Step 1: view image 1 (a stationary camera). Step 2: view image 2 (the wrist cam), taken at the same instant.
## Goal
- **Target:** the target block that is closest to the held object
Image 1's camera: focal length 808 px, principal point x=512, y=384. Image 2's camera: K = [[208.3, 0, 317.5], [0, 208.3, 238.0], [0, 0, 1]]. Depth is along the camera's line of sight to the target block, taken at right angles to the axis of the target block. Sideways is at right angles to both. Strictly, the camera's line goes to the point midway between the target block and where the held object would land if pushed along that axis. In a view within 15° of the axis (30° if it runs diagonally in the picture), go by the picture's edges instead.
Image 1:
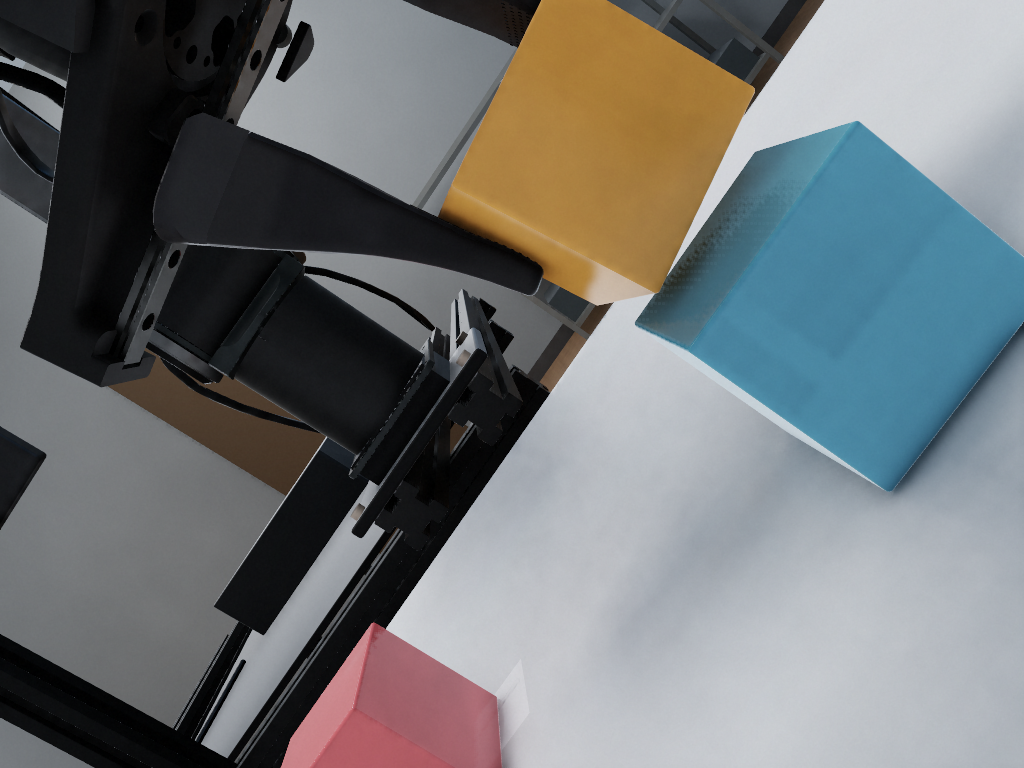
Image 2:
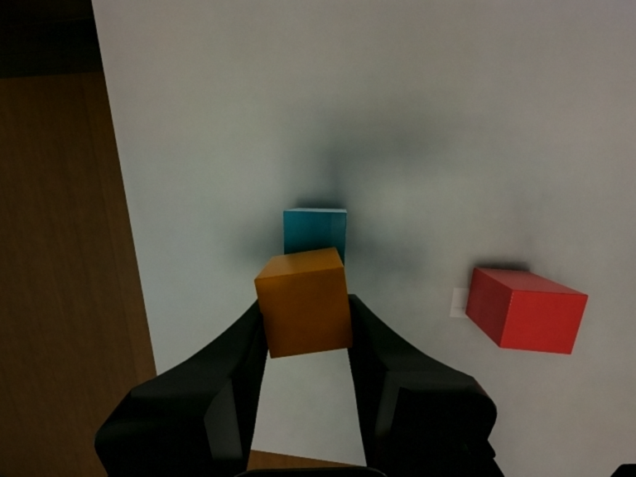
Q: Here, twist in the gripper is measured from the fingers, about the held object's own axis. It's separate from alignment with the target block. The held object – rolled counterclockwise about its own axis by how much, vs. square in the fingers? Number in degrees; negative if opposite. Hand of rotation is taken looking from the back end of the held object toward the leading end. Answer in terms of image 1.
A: 10
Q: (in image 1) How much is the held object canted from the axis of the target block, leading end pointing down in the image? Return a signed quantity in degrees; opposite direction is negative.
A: -7
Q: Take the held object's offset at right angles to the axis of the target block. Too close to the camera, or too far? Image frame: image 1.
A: Too far.
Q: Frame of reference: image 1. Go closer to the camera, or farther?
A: Closer.
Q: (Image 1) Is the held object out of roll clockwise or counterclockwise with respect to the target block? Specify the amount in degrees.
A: 9° counterclockwise
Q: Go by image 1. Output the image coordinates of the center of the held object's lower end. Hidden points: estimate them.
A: x=668, y=210
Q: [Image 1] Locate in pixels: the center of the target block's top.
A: x=725, y=236
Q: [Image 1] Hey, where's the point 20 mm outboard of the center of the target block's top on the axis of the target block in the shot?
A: x=631, y=166
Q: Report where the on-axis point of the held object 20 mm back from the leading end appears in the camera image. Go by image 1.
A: x=580, y=161
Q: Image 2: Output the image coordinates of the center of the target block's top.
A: x=313, y=243
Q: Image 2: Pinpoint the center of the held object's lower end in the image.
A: x=308, y=281
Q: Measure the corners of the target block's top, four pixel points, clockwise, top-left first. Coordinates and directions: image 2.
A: x=282, y=210, x=347, y=212, x=344, y=274, x=283, y=271
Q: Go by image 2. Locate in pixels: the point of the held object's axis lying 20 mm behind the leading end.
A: x=307, y=295
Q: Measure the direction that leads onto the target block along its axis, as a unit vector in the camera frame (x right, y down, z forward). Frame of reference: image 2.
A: [0.12, -0.19, 0.97]
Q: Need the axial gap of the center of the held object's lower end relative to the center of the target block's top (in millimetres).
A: 5.9
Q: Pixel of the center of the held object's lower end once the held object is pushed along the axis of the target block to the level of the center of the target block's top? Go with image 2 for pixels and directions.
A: x=310, y=278
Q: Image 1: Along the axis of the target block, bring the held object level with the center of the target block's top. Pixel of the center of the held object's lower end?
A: x=692, y=227
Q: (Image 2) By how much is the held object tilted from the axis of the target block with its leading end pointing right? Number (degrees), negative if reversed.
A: -6
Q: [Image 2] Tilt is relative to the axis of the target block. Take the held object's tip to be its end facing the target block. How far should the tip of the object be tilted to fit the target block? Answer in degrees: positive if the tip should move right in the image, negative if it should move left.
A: +6°
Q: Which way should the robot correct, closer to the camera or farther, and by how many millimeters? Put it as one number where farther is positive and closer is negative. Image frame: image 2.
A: -22.7 mm
